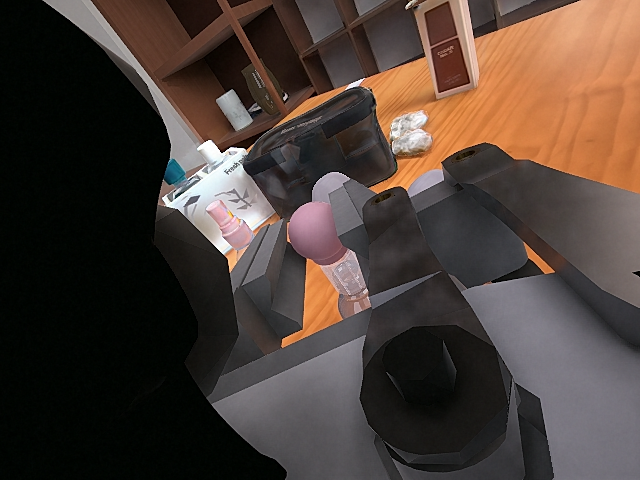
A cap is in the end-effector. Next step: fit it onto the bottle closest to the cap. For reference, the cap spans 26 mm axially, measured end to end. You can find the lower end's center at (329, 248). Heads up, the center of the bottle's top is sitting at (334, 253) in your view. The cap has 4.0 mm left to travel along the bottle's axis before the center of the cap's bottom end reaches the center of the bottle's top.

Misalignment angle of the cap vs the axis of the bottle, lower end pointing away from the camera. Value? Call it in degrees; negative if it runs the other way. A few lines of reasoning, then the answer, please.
If it were straight, the cap would be seen about 55° from end-on
It's seen about 45° from end-on
Its back end leans 55 - 45 = 10° toward the camera, so its lower end points away from the camera
Final answer: 10
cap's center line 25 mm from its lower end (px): (304, 212)
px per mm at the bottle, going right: 2.1
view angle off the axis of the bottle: 53°
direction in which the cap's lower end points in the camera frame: [0.43, 0.60, 0.68]
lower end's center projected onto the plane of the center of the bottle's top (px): (333, 254)
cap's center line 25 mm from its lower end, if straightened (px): (302, 207)
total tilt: 10°
